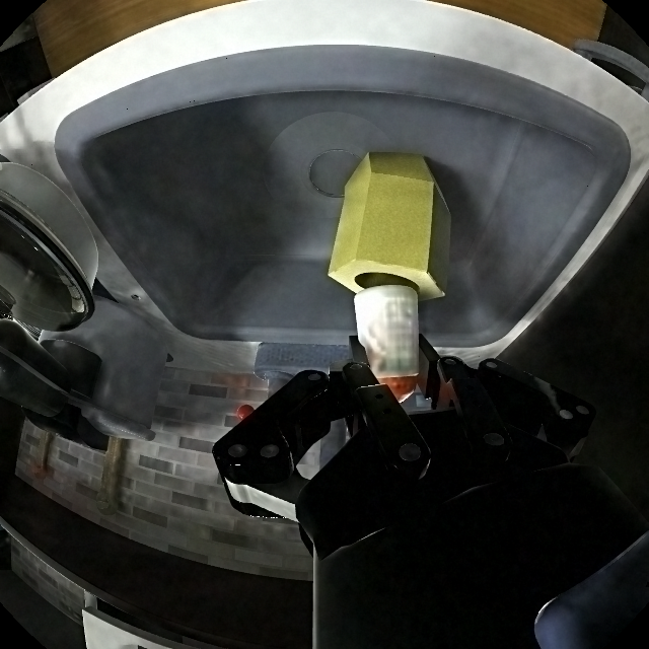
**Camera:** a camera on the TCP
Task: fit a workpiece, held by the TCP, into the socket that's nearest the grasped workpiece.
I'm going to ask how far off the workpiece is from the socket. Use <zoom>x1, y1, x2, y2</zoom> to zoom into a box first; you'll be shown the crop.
<zoom>300, 260, 470, 430</zoom>
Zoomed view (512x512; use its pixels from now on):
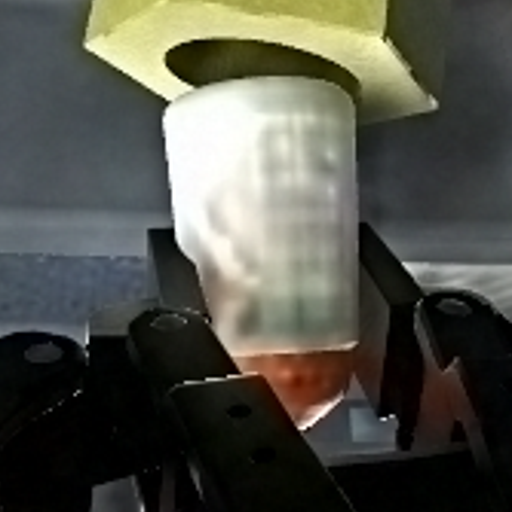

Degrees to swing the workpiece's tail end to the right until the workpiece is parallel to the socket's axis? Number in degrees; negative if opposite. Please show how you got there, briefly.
Leading end at (257, 100)
50 mm back along its center line: (274, 374)
If it were straight, that would be at (208, 370)
The difference has a component of 66.1 px to the right
At about 5.65 px/mm, that's 66.1 / 5.65 = 11.7 mm
Its tail end leans asin(11.7 / 50) = 14° that way, so its leading end points to the left
=> -14

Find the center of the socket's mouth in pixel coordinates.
(262, 77)

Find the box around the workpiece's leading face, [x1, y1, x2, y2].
[164, 72, 349, 123]

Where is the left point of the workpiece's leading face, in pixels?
(164, 106)

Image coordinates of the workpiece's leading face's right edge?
(349, 95)

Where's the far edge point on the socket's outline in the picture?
(257, 105)

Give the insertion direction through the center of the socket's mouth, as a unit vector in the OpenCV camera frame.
[0.20, -0.97, 0.16]

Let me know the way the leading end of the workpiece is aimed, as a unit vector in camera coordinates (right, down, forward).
[-0.03, -0.98, 0.17]

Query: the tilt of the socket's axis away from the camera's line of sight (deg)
71

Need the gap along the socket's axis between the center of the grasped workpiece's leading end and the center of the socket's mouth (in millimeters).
3.8

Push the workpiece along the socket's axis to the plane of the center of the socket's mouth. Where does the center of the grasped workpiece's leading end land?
(260, 81)
